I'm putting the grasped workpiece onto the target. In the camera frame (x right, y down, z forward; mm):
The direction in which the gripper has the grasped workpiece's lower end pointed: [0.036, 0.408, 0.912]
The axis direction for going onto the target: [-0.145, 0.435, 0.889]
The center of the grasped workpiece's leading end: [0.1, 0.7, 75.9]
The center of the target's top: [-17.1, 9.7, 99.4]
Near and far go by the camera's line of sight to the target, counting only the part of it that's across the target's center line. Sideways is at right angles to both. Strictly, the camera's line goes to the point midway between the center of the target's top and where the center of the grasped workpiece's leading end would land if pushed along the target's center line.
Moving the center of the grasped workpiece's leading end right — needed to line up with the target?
no
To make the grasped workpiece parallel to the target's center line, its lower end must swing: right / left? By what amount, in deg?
left, 10°
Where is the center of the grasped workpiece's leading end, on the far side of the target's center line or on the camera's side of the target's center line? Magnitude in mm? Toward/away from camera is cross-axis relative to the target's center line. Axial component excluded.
camera's side, 0.9 mm
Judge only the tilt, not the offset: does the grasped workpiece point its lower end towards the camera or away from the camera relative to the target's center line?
away
